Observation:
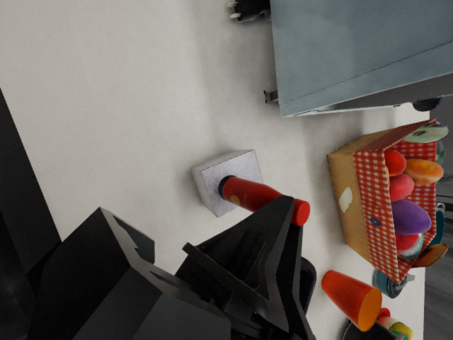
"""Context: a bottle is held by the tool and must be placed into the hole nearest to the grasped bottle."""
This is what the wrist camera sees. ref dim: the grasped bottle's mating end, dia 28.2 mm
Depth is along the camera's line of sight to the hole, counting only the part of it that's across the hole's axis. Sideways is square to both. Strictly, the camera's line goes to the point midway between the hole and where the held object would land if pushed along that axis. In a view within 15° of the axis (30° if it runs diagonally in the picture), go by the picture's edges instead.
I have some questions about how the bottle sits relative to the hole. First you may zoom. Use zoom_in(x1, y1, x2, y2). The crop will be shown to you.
zoom_in(190, 100, 350, 260)
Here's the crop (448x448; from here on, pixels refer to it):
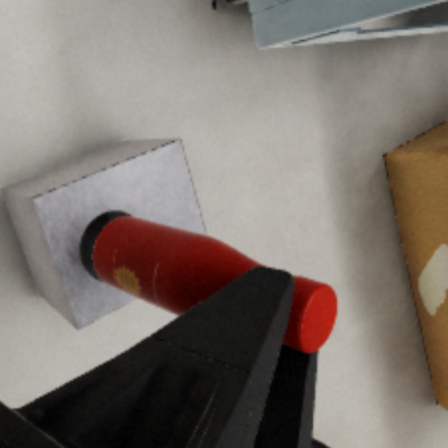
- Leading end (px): [118, 250]
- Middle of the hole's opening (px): [113, 246]
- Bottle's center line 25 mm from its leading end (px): [164, 266]
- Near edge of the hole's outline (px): [82, 233]
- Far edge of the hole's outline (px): [142, 258]
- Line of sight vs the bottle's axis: 43 degrees
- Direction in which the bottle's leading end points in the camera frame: [-0.62, -0.14, 0.77]
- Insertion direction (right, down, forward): [-0.42, -0.09, 0.90]
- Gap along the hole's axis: 9 mm
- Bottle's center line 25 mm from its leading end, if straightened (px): [151, 264]
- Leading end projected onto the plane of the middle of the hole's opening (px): [108, 246]

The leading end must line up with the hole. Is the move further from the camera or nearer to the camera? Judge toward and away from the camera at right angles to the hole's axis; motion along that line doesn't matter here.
Further

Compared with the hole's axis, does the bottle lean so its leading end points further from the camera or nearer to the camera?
Nearer
